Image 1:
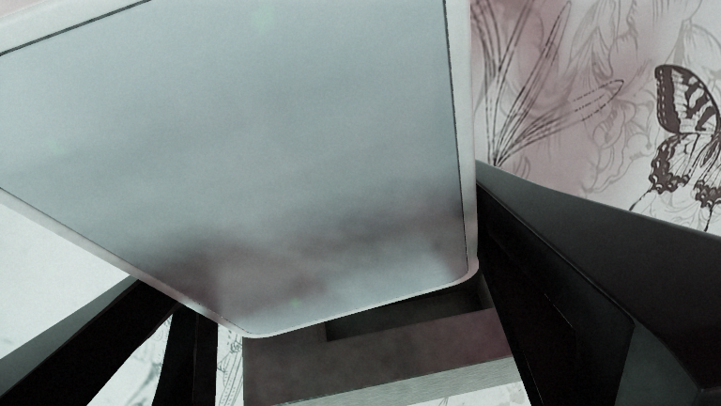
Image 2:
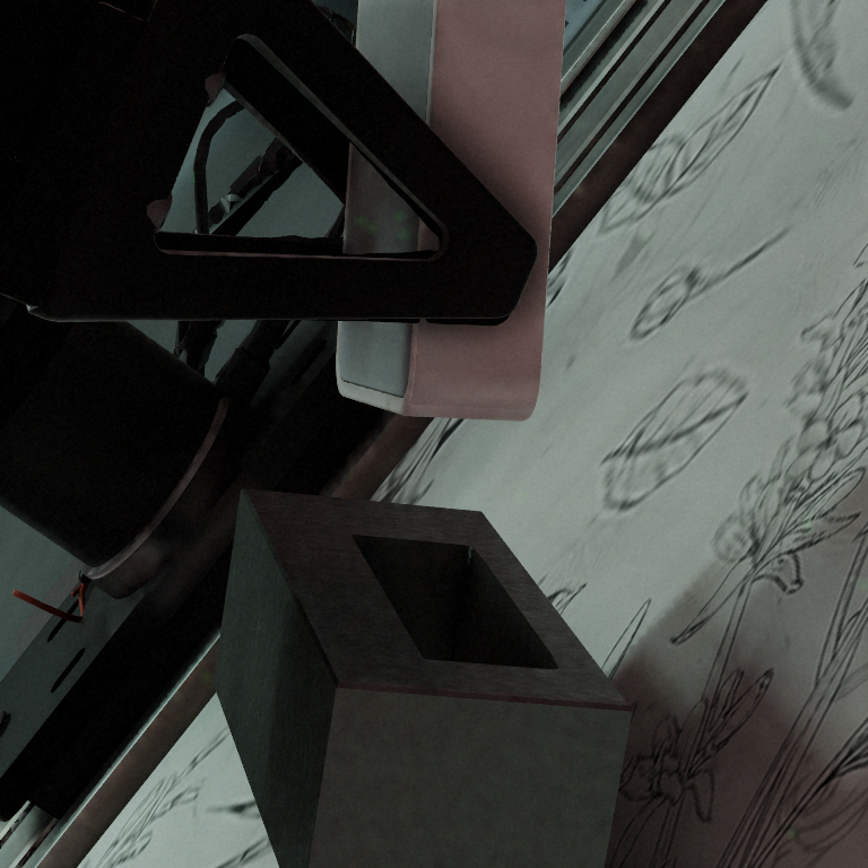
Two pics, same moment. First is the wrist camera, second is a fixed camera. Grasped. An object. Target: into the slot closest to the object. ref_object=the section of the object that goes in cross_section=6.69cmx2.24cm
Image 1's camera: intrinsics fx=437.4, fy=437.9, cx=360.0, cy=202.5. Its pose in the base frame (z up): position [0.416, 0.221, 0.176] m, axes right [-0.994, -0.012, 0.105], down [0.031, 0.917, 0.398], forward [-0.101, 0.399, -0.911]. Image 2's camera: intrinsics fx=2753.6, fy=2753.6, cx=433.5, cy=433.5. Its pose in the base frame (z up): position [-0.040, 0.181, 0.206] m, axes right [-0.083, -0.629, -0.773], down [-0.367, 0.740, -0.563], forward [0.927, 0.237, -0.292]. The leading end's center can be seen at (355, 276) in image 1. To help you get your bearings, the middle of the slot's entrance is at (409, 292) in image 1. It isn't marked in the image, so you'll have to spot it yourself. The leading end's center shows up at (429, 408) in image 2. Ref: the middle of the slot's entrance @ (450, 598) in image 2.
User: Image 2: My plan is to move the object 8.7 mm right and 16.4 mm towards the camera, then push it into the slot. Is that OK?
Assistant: Not yet. Swing the object's back end 6 deg right and 10 deg towards the camera, pivoting on its leading end. Then make that move, and guide it straight in.
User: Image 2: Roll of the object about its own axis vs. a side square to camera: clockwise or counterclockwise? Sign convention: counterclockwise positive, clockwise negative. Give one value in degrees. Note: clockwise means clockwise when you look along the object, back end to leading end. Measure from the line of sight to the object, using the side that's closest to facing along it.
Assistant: 13
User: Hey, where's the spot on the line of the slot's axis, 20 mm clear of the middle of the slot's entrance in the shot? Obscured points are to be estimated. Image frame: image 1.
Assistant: (410, 265)
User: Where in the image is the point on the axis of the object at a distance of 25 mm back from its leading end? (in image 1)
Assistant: (329, 239)
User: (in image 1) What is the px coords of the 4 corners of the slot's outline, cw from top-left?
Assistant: (310, 281), (489, 246), (514, 303), (318, 343)
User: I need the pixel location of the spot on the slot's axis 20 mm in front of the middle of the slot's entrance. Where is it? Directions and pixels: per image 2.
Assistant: (468, 485)
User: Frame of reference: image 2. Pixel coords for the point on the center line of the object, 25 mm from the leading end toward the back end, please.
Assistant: (438, 264)
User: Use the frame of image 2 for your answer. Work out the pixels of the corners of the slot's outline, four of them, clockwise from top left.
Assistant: (350, 534), (473, 545), (563, 670), (423, 659)
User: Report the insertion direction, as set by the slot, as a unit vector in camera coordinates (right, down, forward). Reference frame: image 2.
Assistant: [-0.15, 0.96, 0.23]
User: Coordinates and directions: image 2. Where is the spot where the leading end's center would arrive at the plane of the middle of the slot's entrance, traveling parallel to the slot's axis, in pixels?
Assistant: (405, 564)
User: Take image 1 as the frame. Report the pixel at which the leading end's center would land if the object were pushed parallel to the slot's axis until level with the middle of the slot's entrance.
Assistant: (361, 314)
